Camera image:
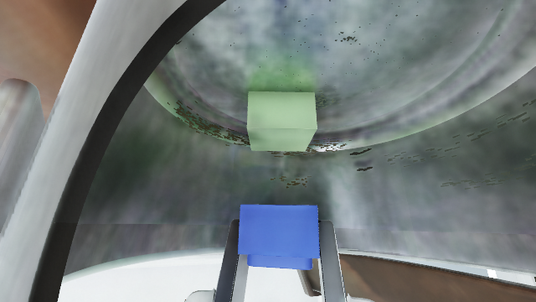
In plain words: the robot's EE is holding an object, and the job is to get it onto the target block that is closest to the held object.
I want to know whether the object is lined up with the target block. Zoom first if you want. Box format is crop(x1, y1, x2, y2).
crop(180, 82, 400, 302)
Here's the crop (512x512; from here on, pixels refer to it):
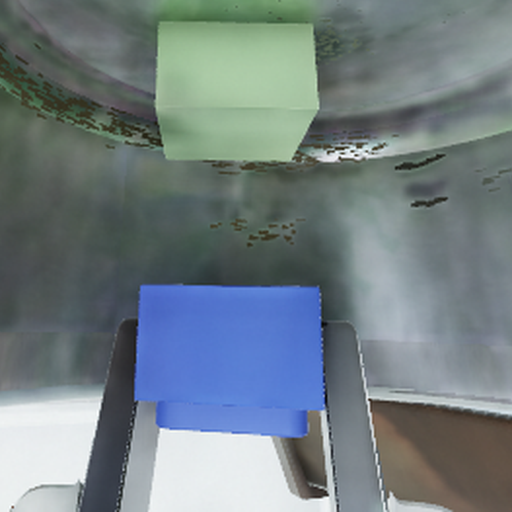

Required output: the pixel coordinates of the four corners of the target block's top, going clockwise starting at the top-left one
[154, 105], [320, 107], [291, 162], [164, 161]

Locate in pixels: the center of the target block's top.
[232, 138]

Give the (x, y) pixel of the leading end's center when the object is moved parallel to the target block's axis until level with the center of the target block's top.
[235, 141]

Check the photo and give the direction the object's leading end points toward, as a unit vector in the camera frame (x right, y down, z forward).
[0.02, -0.96, 0.28]

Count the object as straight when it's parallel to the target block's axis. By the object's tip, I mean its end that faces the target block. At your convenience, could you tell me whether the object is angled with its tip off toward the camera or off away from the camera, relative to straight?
Toward

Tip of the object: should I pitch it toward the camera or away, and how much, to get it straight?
Away, 3°

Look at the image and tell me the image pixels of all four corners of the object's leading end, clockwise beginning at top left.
[139, 284], [319, 286], [314, 292], [179, 290]

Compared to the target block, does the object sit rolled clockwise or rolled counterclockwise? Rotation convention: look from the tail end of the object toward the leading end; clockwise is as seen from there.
Counterclockwise

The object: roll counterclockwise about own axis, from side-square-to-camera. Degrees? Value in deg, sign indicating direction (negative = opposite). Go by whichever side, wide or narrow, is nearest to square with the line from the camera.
7

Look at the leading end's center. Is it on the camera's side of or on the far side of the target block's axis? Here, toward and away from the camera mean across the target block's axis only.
Far side
